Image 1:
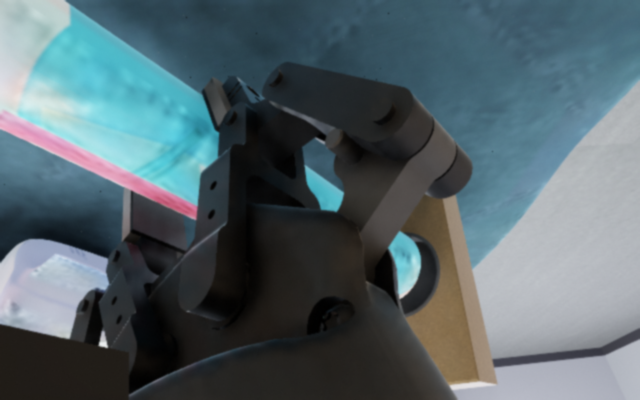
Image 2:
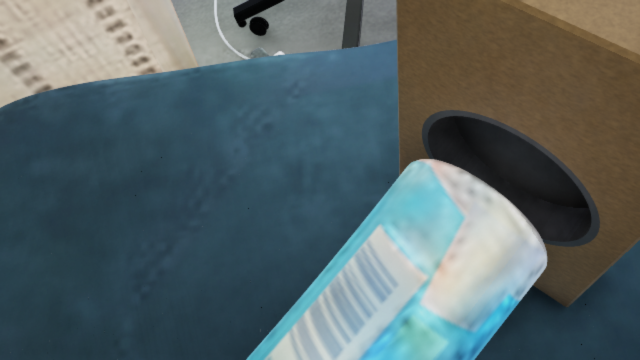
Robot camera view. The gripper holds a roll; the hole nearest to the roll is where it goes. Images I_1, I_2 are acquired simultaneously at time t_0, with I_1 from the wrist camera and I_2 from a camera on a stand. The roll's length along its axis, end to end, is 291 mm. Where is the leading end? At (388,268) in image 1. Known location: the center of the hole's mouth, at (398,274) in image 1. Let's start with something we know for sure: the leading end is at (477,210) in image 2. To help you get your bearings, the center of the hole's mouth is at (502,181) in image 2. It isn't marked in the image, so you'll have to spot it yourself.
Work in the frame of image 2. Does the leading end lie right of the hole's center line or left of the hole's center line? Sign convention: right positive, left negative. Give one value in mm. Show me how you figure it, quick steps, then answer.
Leading end at (477,210), hole at (502,181)
Gap along the axis ≈ 11.9 mm
Pushed straight in, it lands at (500,180)
Its miss has a component of 2.2 px left
Scale that way ≈ 3.57 px/mm
Offset = 2.2 / 3.57 = 0.6 mm
Final answer: -0.6
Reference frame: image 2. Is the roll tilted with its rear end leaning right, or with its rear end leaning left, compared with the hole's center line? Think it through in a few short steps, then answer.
Leading end at (477,210)
30 mm back along its center line: (411,291)
If it were straight, that would be at (415,292)
The difference has a component of 3.2 px left
At about 3.8 px/mm, that's 3.2 / 3.8 = 0.8 mm
Its rear end leans asin(0.8 / 30) = 2° that way, so its leading end points right
Final answer: left
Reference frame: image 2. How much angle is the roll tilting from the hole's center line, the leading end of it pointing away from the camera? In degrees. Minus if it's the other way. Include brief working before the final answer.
If it were straight, the roll would be seen about 67° from end-on
It's seen about 70° from end-on
Its rear end leans 70 - 67 = 3° away from the camera, so its leading end points toward the camera
Final answer: -3
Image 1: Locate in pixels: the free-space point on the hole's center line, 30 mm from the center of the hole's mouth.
(369,261)
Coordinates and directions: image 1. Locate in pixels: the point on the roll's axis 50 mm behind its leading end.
(336,239)
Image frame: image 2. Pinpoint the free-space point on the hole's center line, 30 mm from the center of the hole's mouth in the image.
(442,260)
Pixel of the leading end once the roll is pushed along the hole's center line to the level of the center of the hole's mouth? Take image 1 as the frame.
(399,273)
